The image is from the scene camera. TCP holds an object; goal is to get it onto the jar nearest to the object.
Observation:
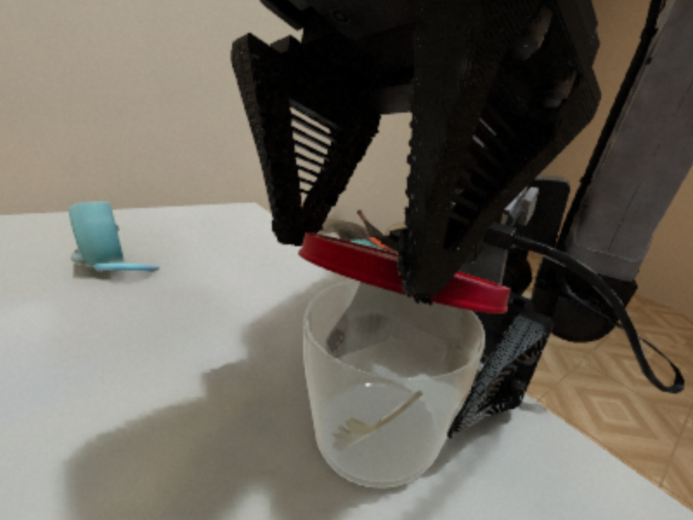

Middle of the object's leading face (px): [403, 280]
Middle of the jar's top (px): [396, 316]
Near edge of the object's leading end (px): [407, 296]
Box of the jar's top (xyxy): [304, 276, 485, 379]
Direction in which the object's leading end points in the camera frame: [-0.27, 0.95, 0.15]
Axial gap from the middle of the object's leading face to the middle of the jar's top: 21.0 mm
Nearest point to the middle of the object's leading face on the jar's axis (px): [402, 279]
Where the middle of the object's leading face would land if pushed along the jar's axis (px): [397, 316]
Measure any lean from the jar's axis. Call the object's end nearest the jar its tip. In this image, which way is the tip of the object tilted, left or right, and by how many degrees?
Left, 7 degrees
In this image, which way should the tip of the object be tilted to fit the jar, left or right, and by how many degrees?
Right, 7 degrees
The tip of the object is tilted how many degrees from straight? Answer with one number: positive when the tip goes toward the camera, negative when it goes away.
+20°
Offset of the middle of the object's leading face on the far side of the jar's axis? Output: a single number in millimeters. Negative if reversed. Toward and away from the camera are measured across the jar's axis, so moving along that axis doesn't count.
-0.2
